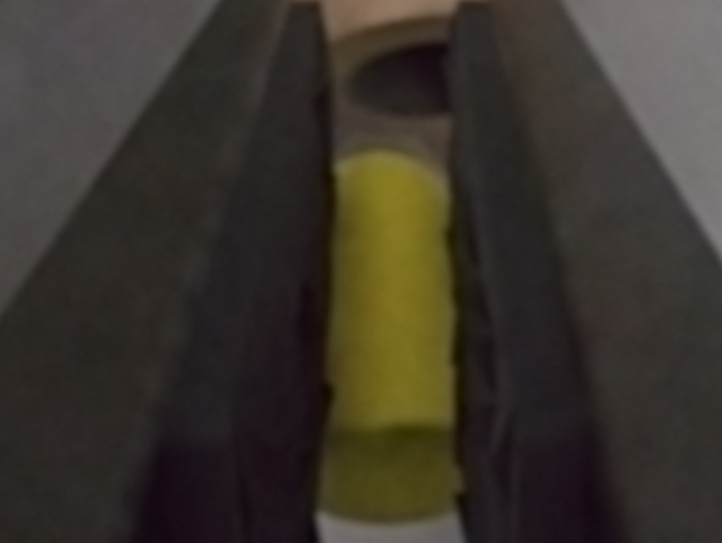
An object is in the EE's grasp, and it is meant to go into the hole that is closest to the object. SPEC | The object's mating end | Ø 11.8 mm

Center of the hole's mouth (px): (432, 81)
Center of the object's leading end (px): (375, 172)
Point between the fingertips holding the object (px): (392, 167)
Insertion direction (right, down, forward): [-0.07, -0.89, 0.46]
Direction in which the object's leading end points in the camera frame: [-0.07, -0.68, 0.73]
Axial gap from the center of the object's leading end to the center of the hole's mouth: 6 mm
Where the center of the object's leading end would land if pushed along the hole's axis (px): (369, 92)
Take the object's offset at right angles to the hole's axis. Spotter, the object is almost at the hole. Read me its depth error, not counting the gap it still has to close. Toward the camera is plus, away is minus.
-1 mm
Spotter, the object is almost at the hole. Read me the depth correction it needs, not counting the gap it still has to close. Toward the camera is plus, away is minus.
+1 mm
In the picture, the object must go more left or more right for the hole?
More right
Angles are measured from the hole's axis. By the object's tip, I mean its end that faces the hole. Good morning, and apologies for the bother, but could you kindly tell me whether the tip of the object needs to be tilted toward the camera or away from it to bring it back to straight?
Toward
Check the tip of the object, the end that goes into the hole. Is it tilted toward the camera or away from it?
Away from it
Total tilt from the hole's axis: 19°
